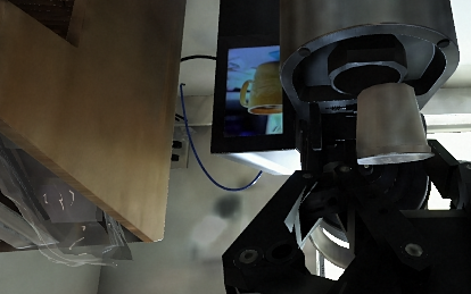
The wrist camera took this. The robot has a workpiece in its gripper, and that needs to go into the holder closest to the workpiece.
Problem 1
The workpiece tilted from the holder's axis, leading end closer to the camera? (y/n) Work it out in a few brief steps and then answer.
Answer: If it were straight, the workpiece would be seen about 67° from end-on
It's seen about 69° from end-on
Its back end leans 69 - 67 = 2° farther from the camera, so its leading end points closer to the camera
Answer: Yes
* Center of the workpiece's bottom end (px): [385, 93]
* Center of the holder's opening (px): [366, 80]
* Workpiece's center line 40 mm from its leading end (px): [391, 153]
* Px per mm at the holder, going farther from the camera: 0.6
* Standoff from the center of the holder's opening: 12.7 mm
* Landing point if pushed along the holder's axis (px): [383, 76]
